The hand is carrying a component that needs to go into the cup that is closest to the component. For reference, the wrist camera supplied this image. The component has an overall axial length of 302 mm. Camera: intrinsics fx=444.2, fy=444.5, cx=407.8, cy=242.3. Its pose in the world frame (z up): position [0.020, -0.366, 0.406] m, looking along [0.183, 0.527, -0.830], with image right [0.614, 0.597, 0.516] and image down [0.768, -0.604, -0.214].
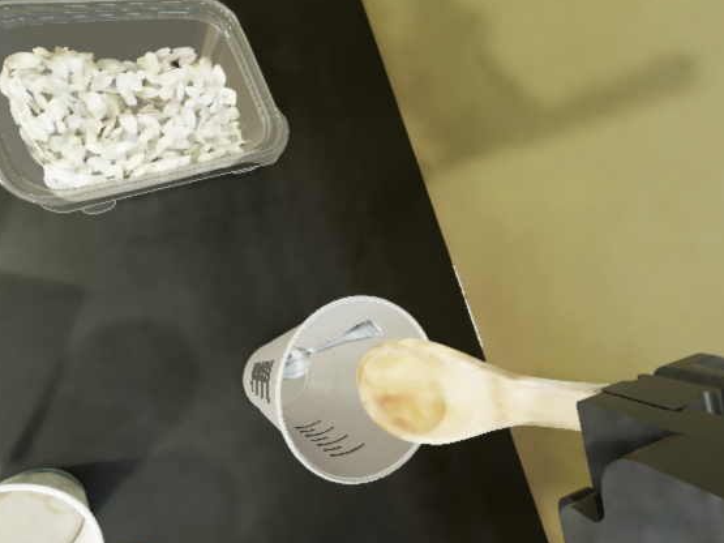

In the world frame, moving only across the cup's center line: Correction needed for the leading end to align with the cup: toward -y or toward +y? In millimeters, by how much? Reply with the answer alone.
5 mm +y
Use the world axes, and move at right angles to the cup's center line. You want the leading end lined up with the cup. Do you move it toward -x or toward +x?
+x
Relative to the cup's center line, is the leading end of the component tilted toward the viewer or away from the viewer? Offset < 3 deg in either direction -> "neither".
Toward
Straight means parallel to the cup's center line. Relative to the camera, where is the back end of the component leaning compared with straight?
Away from the camera
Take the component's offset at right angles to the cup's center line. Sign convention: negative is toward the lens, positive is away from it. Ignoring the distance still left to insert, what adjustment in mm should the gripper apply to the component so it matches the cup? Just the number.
8
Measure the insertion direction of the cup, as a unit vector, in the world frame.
[0.00, 0.00, -1.00]
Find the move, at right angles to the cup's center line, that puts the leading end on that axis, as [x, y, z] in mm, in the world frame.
[5.4, 5.5, 0.0]
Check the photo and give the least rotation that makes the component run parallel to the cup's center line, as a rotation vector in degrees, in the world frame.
[5, -7, 0]
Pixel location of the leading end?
[362, 386]
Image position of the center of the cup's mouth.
[366, 384]
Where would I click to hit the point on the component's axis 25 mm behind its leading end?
[391, 390]
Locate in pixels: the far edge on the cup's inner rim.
[436, 393]
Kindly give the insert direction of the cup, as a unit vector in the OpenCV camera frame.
[-0.52, 0.21, 0.83]
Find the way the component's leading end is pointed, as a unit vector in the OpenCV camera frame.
[-0.63, 0.17, 0.76]
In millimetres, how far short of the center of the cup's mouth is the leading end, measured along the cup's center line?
11 mm
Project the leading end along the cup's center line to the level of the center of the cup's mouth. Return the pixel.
[353, 385]
